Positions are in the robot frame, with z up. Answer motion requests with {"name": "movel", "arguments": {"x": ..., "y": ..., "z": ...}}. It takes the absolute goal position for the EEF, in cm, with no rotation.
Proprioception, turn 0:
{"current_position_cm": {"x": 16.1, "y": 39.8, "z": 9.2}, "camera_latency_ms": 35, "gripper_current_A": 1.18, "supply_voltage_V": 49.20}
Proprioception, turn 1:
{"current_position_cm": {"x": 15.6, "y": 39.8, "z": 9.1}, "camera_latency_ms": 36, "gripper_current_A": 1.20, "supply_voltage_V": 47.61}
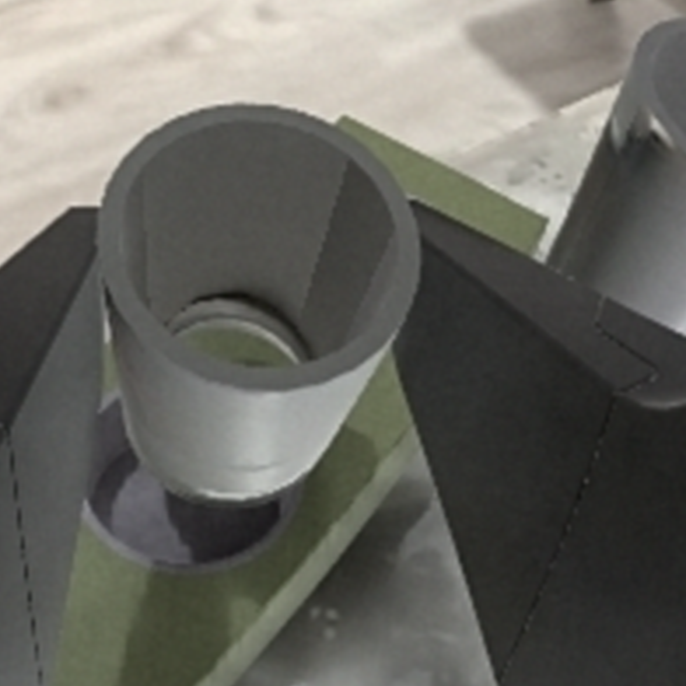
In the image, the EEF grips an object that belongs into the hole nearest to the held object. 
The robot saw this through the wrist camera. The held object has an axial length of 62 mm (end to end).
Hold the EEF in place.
{"name": "movel", "arguments": {"x": 15.6, "y": 39.8, "z": 9.1}}

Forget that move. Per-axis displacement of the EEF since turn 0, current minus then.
{"x": -0.5, "y": 0.0, "z": -0.1}
